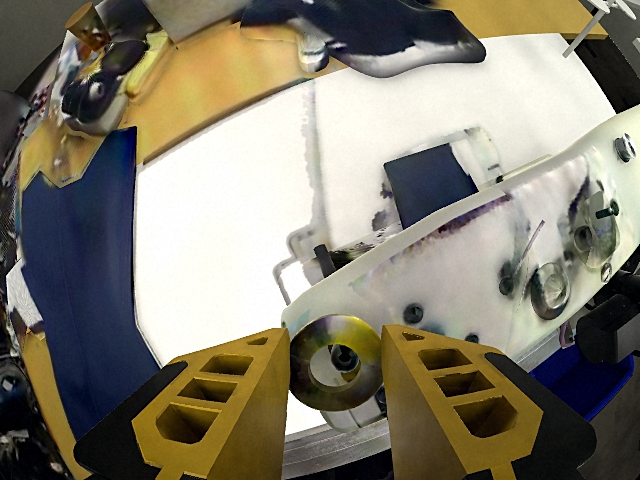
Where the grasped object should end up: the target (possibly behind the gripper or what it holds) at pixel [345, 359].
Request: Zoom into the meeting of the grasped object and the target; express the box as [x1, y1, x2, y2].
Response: [260, 280, 410, 430]
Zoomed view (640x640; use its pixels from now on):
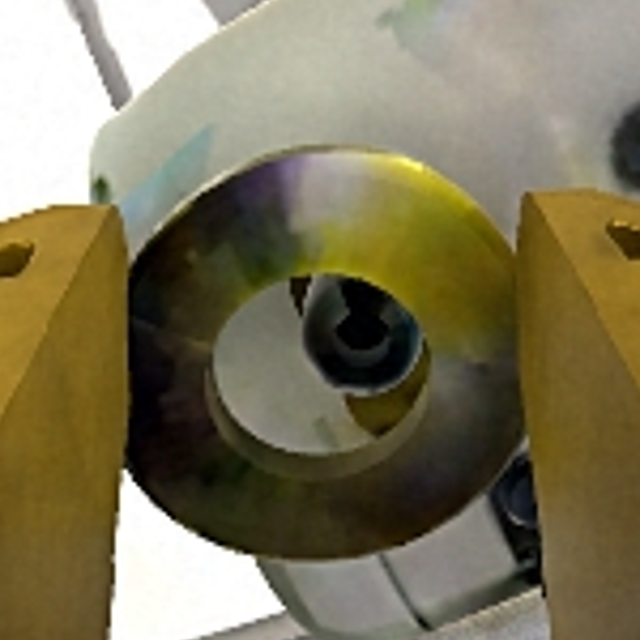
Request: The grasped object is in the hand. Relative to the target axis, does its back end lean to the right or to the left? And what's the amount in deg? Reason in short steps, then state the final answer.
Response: Leading end at (316, 355)
10 mm back along its center line: (315, 402)
If it were straight, that would be at (313, 391)
The difference has a component of 1.1 px to the right
At about 13.4 px/mm, that's 1.1 / 13.4 = 0.1 mm
Its back end leans asin(0.1 / 10) = 1° that way, so its leading end points to the left
Final answer: Right, 1°
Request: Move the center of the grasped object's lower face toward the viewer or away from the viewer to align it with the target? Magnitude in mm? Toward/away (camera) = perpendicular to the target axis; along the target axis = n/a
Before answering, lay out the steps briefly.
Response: Leading end at (316, 355), target at (363, 339)
Gap along the axis ≈ 11.4 mm
Pushed straight on, it lands at (318, 321)
Its miss has a component of 18.9 px toward the viewer
Scale that way ≈ 10.27 px/mm
Offset = 18.9 / 10.27 = 1.8 mm
Final answer: Away, 1.8 mm
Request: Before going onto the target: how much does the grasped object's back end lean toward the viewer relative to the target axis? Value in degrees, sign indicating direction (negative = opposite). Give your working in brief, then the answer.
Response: Leading end at (316, 355)
10 mm back along its center line: (315, 402)
If it were straight, that would be at (313, 391)
The difference has a component of 10.3 px away from the viewer
At about 12.28 px/mm, that's 10.3 / 12.28 = 0.8 mm
Its back end leans asin(0.8 / 10) = 5° that way, so its leading end points toward the viewer
Final answer: -5
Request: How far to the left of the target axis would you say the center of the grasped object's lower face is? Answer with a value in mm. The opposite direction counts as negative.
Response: 4.1
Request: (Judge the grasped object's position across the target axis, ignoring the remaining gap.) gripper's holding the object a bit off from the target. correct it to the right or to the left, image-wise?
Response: to the right
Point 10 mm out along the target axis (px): (365, 370)
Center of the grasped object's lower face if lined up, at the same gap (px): (366, 375)
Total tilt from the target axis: 5°
